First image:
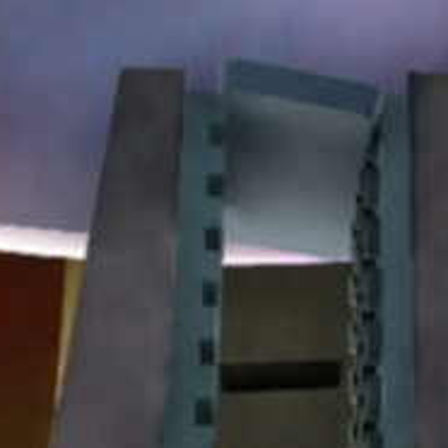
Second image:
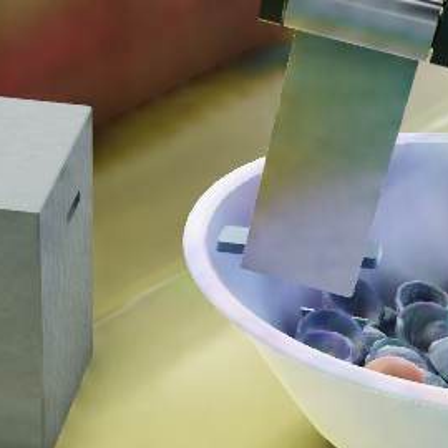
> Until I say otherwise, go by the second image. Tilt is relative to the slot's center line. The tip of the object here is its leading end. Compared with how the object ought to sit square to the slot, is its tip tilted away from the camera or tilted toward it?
Away from the camera
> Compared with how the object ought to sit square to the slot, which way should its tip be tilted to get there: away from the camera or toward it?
Toward it
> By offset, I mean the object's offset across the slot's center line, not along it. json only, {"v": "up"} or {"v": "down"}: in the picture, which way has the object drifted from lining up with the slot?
{"v": "down"}
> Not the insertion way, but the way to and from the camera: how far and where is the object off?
1.5 mm too far from the camera
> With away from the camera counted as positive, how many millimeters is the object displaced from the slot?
1.5 mm
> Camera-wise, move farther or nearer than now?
Nearer
